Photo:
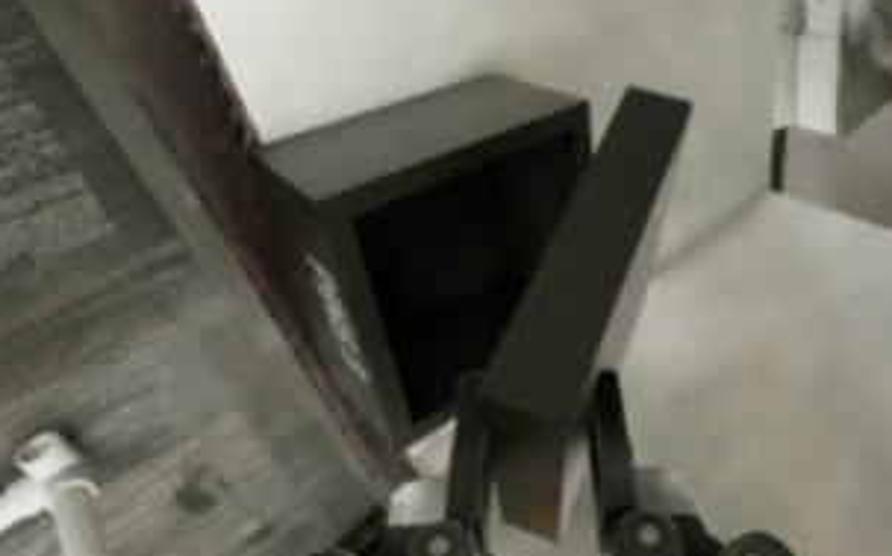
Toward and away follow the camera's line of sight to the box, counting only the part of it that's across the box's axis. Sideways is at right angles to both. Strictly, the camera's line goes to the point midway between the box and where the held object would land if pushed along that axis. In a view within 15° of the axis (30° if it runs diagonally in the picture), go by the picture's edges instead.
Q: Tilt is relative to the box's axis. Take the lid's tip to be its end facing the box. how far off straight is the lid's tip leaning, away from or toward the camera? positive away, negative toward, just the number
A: -29°
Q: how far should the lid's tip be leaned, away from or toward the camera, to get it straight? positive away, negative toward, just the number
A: +29°
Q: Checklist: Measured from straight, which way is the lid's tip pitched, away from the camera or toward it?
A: The tip is pitched 29° toward the camera.
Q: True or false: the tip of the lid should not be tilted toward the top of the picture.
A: False
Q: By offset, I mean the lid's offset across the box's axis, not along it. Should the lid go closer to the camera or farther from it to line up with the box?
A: Farther
